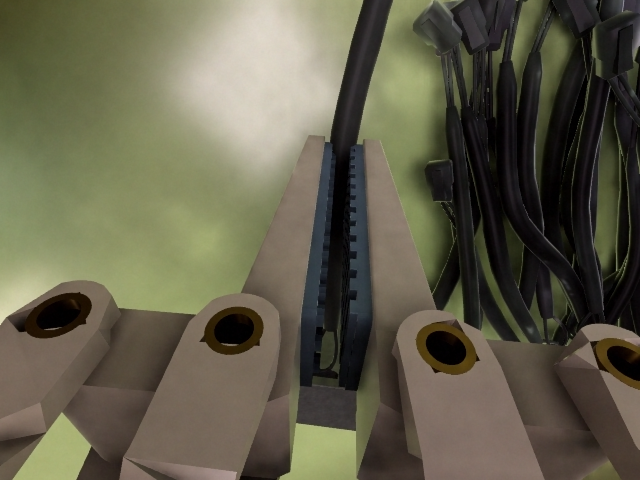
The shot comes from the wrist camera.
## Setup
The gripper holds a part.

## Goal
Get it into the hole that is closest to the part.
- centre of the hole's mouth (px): [323, 373]
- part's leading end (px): [321, 371]
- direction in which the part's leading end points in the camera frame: [-0.10, 0.84, 0.53]

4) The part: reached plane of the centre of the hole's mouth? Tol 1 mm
yes
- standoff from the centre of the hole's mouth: 0.5 mm
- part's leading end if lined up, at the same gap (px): [323, 372]
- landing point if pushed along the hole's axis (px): [321, 372]
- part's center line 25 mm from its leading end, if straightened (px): [329, 321]

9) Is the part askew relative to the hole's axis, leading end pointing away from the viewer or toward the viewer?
away

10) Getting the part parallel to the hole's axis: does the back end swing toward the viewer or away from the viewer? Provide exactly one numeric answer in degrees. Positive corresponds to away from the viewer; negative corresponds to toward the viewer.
3.2
